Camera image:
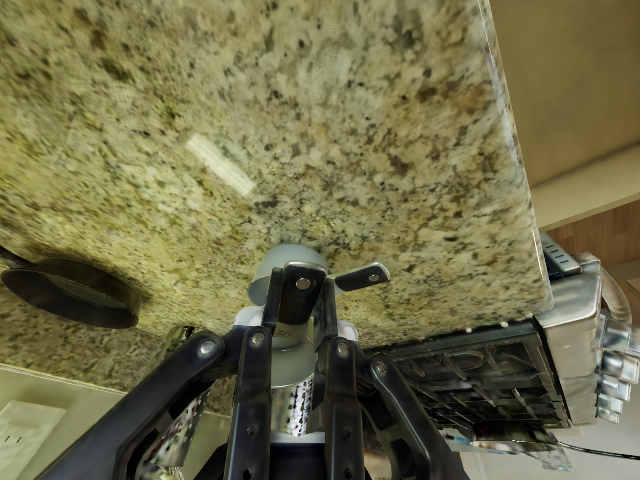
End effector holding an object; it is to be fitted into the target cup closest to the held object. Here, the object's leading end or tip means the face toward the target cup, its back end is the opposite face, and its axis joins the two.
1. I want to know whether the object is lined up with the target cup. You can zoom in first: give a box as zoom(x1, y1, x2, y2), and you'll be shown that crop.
zoom(200, 260, 360, 420)
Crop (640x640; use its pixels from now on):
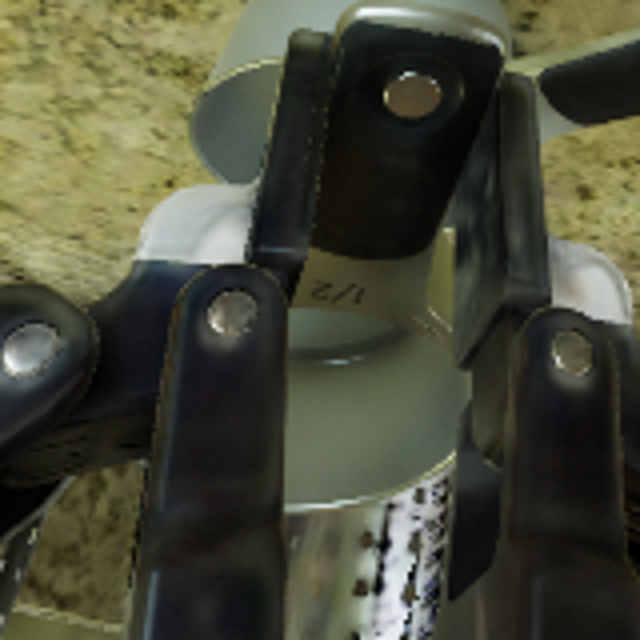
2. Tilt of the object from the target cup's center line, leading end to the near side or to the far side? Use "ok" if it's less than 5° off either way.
Far side
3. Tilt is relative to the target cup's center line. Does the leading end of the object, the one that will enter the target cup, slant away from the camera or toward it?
away
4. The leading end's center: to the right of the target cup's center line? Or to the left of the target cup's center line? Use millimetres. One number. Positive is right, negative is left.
-3.6
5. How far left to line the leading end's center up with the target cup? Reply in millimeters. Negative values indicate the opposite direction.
-3.6
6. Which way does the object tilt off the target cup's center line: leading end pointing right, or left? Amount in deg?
6° left
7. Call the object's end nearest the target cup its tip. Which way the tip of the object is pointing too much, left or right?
It points too much to the left.
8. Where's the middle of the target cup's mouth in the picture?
(353, 159)
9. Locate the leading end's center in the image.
(314, 271)
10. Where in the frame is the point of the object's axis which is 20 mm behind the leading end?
(305, 352)
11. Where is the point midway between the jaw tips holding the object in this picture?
(401, 87)
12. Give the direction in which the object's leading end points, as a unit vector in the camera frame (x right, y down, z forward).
[-0.08, -0.51, 0.86]
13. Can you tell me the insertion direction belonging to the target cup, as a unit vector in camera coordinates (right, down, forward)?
[0.08, -0.69, 0.72]
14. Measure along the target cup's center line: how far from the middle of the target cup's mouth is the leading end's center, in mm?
31.2 mm
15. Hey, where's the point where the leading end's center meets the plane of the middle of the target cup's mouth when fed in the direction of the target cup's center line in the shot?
(340, 153)
